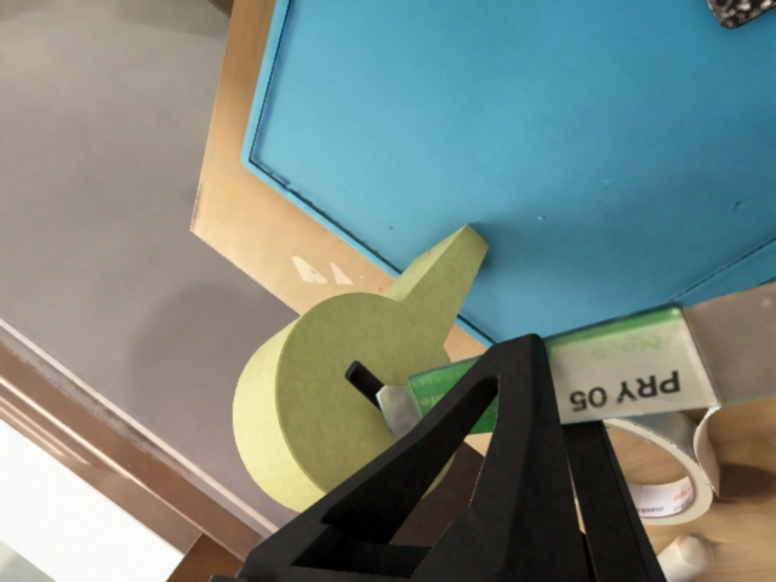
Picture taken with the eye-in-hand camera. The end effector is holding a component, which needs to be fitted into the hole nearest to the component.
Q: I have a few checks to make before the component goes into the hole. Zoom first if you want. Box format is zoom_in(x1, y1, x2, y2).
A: zoom_in(300, 330, 480, 510)
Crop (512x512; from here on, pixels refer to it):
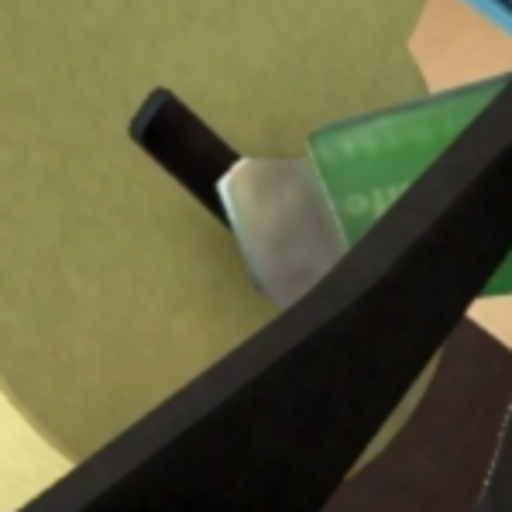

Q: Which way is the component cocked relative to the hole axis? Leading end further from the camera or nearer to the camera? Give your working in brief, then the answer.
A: If it were straight, the component would be seen about 34° from end-on
It's seen about 42° from end-on
Its tail end leans 42 - 34 = 8° further from the camera, so its leading end points nearer to the camera
=> nearer

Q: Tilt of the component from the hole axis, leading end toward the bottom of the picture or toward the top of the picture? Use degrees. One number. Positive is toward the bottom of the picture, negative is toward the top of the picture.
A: -5

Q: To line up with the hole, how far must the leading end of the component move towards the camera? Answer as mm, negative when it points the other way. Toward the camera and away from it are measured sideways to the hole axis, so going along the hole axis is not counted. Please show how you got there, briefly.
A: Leading end at (236, 242), hole at (224, 182)
Gap along the axis ≈ 5.6 mm
Pushed straight in, it lands at (211, 250)
Its miss has a component of 33.3 px nearer to the camera
Scale that way ≈ 6.86 px/mm
Offset = 33.3 / 6.86 = 4.9 mm
=> -4.9

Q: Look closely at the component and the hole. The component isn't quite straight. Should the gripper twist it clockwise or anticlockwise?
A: anticlockwise

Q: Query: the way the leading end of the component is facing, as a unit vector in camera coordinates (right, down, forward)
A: [-0.66, 0.28, 0.70]

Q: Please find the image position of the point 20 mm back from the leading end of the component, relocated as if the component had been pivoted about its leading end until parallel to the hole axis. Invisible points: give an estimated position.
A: (335, 211)
